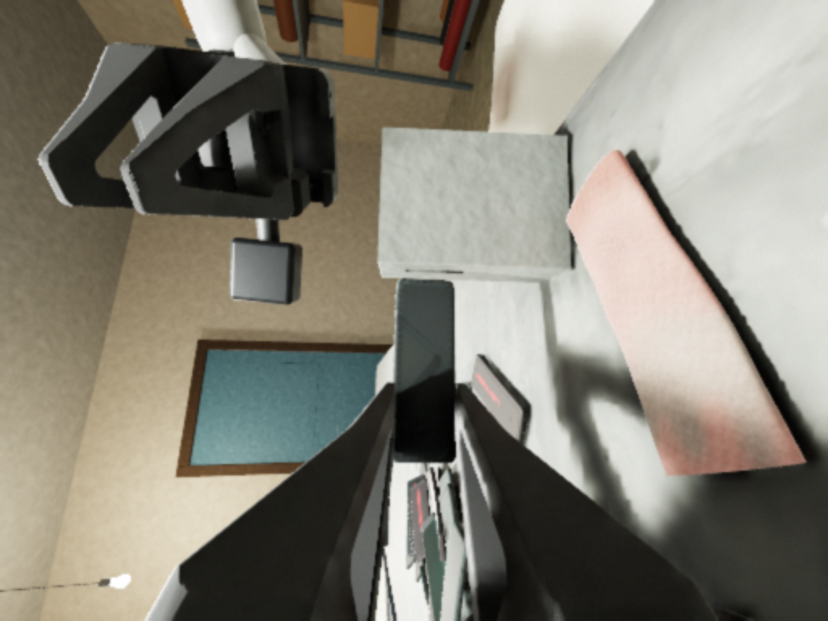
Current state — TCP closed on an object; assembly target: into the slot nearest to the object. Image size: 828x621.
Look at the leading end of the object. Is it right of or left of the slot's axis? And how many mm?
4 mm left
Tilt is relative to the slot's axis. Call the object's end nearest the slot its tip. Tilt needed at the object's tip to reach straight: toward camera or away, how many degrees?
Toward, 11°
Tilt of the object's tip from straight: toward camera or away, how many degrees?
Away, 11°
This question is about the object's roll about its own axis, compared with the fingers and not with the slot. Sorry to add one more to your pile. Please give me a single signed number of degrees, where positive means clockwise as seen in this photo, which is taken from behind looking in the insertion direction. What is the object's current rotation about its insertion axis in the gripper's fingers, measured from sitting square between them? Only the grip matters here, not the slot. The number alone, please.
6
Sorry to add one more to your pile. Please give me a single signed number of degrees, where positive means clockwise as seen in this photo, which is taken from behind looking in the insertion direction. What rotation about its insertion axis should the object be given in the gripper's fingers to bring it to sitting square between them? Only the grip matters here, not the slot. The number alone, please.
-6
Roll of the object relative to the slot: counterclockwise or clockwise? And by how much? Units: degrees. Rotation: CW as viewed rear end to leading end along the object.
2° clockwise
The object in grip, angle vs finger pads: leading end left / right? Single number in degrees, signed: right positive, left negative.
0
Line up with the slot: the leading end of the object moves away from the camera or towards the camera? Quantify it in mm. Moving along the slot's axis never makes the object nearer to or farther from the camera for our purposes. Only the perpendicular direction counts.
Unclear from this view: somewhere between 1 mm away and 13 mm away. A closer look or another angle would help.
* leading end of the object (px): (425, 280)
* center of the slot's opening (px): (434, 271)
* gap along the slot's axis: 4 mm
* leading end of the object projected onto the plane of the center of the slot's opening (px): (425, 269)
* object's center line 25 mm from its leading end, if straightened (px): (424, 344)
